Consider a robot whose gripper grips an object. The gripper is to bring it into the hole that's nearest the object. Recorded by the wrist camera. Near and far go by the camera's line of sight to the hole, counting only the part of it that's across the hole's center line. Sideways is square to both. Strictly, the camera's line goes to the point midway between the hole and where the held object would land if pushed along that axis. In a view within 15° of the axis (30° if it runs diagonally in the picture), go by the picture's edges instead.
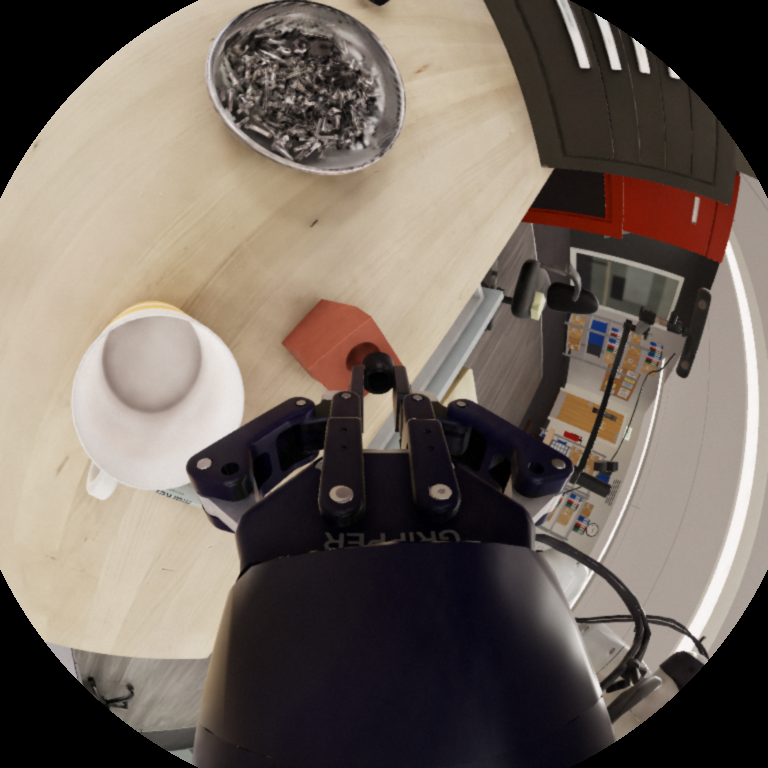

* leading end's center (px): [377, 366]
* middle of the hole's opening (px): [363, 359]
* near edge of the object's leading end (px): [367, 354]
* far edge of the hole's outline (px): [374, 370]
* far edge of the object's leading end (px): [386, 377]
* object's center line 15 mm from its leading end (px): [378, 379]
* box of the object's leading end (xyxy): [361, 351, 393, 379]
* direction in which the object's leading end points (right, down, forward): [-0.06, -0.57, 0.82]
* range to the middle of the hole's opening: 18.2 cm
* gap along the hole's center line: 5.0 mm
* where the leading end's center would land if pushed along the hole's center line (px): [374, 362]
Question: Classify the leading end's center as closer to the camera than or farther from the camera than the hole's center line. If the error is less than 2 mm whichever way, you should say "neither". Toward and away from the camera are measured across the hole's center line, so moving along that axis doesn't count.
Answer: farther
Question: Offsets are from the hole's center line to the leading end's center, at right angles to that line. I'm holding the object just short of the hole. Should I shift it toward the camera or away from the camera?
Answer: I should shift it toward the camera.
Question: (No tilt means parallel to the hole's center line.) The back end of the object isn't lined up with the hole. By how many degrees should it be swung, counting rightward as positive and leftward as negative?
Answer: +20°
